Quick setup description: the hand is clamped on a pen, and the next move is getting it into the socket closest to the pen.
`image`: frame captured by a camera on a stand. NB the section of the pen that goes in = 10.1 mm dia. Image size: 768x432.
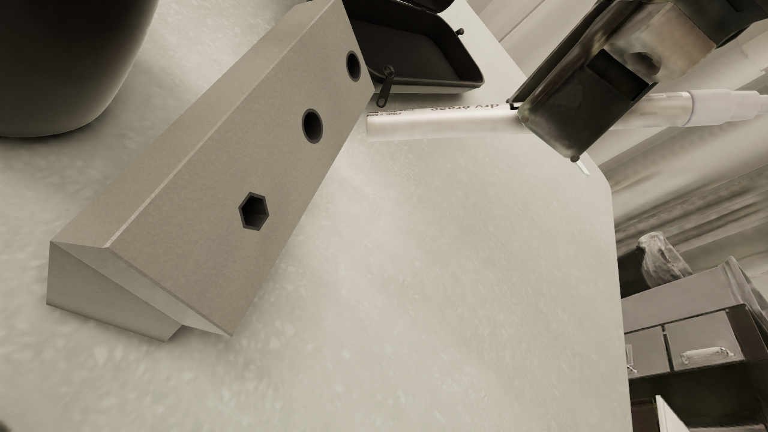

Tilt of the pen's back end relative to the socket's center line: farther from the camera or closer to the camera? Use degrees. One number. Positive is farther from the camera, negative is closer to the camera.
16

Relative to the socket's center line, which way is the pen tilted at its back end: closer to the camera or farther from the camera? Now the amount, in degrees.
16 deg farther

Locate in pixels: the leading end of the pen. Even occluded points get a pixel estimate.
[368, 126]

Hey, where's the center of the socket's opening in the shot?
[312, 126]

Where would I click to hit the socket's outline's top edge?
[311, 111]

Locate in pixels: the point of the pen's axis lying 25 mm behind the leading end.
[439, 122]

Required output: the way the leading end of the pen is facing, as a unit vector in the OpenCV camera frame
[-0.98, 0.01, 0.19]

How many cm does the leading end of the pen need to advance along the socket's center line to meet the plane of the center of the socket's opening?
2.4 cm

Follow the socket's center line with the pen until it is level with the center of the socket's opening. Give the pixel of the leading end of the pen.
[313, 131]

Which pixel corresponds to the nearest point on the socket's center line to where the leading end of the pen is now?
[367, 121]
